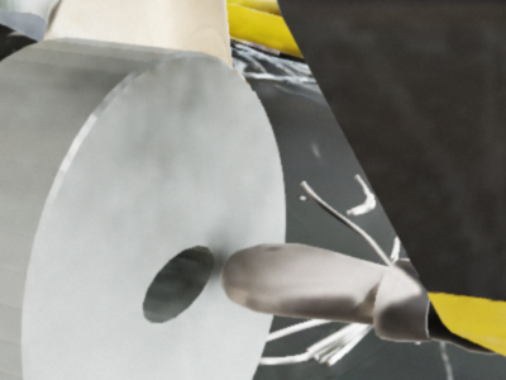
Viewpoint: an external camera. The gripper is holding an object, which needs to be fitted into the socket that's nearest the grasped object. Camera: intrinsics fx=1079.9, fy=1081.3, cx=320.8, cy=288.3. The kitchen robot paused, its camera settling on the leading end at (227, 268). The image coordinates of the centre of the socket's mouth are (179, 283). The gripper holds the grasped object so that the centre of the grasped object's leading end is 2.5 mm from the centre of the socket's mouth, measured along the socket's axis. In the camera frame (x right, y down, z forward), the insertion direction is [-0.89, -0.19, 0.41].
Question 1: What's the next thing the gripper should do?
Shift the object 3.8 mm down in the image and 8.6 mm towards the camera. Then guide it straight in.

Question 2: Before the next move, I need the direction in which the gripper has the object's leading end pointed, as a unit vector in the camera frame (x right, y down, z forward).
[-0.90, -0.17, 0.41]

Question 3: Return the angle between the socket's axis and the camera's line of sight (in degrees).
58.7 degrees

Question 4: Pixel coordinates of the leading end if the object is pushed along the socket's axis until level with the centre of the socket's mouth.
(213, 265)

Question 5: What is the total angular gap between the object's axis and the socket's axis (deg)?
1.1 degrees
